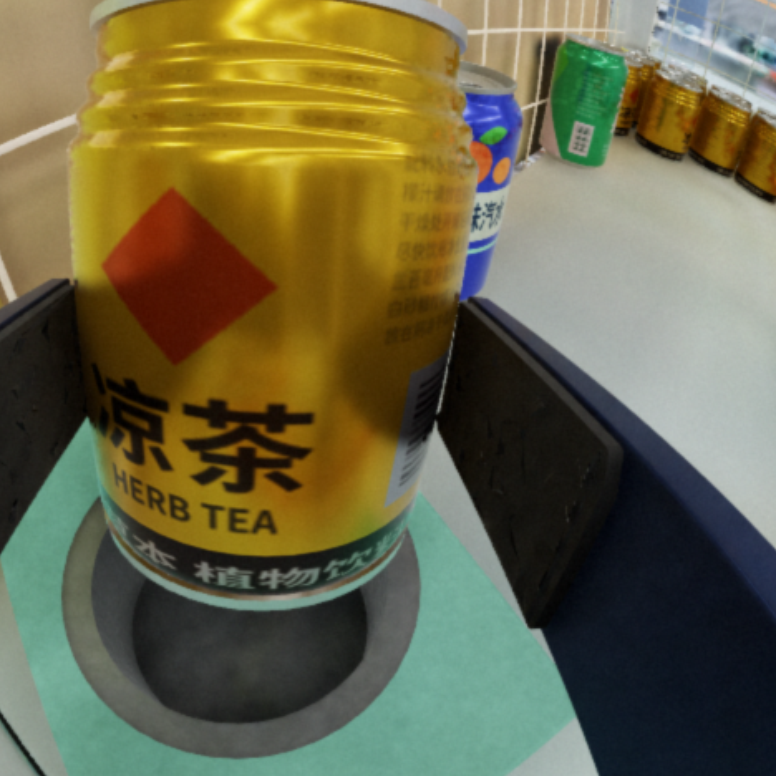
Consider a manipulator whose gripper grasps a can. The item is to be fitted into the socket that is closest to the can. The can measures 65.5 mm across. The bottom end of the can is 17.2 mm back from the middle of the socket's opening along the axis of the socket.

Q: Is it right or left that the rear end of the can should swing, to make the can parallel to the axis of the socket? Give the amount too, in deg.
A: Left, 8°
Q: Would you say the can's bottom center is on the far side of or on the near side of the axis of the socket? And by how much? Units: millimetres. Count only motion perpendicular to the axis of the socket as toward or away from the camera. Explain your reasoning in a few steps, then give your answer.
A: Bottom at (257, 492), socket at (236, 573)
Gap along the axis ≈ 17.2 mm
Pushed straight in, it lands at (261, 529)
Its miss has a component of 39.7 px to the far side
Scale that way ≈ 3.79 px/mm
Offset = 39.7 / 3.79 = 10.5 mm
Answer: Far side, 10.5 mm
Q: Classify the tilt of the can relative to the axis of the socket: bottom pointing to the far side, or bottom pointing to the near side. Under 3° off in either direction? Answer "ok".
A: Near side
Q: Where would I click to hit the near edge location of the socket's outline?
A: (260, 721)
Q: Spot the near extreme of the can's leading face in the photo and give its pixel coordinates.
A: (290, 609)
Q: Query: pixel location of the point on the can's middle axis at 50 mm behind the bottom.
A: (267, 259)
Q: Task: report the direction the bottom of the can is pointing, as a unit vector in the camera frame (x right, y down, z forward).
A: [-0.04, 0.87, 0.49]
